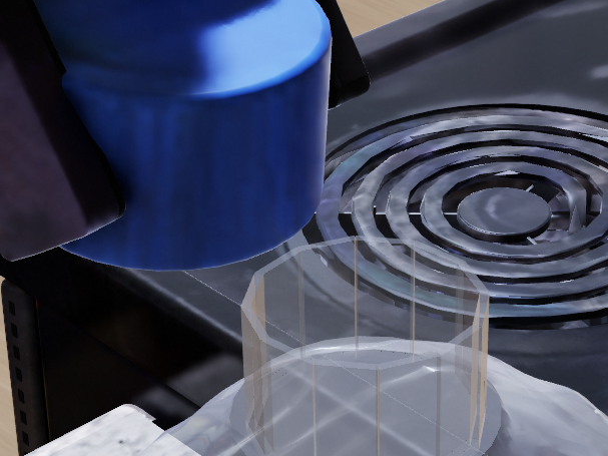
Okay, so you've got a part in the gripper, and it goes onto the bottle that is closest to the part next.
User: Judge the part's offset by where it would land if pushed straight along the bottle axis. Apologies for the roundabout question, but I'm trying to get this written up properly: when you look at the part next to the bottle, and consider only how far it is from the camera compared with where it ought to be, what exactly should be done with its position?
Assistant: Move it farther from the camera
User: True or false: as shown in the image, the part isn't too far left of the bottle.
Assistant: False
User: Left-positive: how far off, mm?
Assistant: 27.2 mm
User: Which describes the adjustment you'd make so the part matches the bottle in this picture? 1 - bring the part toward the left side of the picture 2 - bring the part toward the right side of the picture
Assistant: 2
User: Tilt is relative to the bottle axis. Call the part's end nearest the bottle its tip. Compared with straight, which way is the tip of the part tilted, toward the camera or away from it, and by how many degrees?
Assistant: Away from the camera, 2.5°
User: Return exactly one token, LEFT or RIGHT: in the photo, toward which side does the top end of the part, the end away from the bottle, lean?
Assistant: RIGHT
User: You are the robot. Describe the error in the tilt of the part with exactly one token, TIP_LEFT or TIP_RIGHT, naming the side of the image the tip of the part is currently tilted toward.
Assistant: TIP_LEFT
